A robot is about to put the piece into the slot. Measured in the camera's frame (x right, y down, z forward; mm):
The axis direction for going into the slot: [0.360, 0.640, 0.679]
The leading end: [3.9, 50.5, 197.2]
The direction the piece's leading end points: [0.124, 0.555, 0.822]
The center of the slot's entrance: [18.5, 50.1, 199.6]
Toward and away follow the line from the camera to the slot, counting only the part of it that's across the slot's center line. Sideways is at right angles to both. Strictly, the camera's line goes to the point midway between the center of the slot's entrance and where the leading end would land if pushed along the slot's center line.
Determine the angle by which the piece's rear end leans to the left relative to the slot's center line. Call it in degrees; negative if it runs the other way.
-8

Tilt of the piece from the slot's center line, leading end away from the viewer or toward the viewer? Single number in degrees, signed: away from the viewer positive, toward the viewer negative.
15

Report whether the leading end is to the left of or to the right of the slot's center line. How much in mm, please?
12.4 mm left
